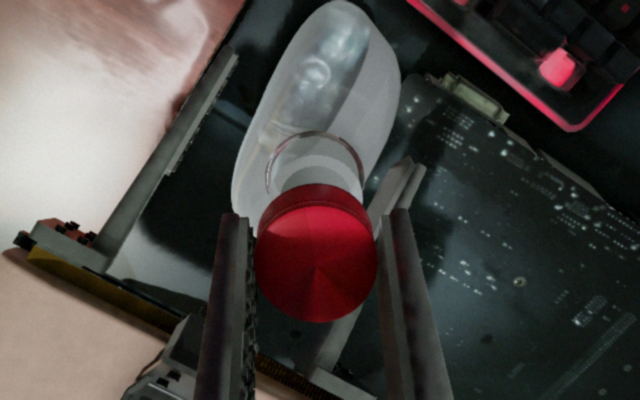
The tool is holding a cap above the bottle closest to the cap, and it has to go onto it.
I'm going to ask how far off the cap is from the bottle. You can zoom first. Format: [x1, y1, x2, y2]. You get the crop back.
[170, 140, 430, 400]
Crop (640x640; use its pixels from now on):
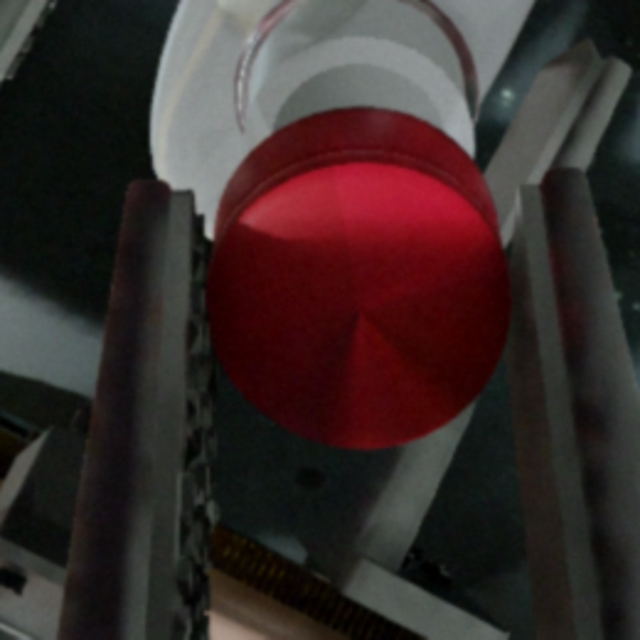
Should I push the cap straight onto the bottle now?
No. Tilt the cap's back end 3° away from the camera, pivoting on its leading end. Move the cap 0.83 cm towards the camera. Then push it straight on.
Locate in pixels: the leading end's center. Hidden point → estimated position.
(358, 245)
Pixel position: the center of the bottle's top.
(358, 148)
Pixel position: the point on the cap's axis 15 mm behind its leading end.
(360, 300)
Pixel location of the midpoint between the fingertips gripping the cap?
(358, 261)
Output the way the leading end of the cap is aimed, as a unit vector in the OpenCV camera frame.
[-0.02, -0.30, 0.95]
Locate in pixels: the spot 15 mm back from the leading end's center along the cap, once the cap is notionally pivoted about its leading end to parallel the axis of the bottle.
(360, 307)
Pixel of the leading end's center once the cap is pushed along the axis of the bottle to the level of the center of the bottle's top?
(357, 219)
